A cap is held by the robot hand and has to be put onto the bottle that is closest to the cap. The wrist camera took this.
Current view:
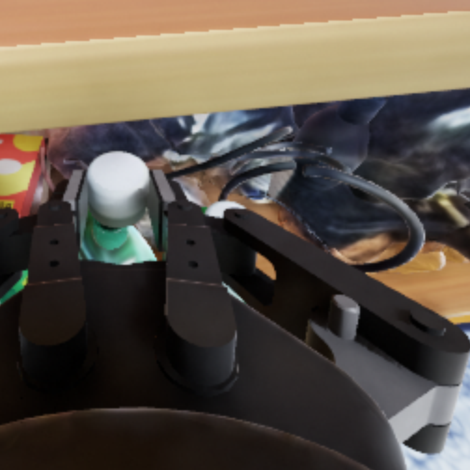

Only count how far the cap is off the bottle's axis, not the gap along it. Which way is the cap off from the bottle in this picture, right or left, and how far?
Right, 4 mm
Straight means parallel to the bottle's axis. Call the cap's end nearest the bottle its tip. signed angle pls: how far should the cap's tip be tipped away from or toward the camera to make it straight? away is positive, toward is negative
+8°
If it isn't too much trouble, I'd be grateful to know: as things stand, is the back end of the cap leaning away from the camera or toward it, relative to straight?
Away
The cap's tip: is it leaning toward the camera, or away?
toward
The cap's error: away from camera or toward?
Toward the camera.
